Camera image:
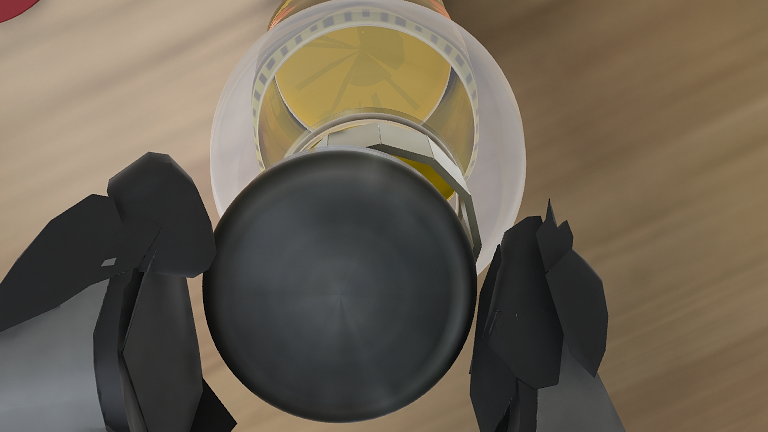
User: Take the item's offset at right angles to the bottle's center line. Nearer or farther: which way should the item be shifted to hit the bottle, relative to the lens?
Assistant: Nearer
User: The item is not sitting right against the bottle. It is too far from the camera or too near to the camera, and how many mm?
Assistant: Too far from the camera, by 2 mm.
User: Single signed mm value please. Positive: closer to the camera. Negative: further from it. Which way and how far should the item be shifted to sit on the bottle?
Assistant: 2
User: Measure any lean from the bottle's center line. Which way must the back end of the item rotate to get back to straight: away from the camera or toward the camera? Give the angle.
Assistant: Away from the camera, 12°
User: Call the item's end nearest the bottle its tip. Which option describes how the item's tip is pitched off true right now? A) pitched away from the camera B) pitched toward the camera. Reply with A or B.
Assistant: A
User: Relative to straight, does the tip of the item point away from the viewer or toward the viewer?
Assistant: away
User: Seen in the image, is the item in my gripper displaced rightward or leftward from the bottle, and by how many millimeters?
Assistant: Leftward, 6 mm
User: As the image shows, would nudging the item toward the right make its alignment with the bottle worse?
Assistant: No
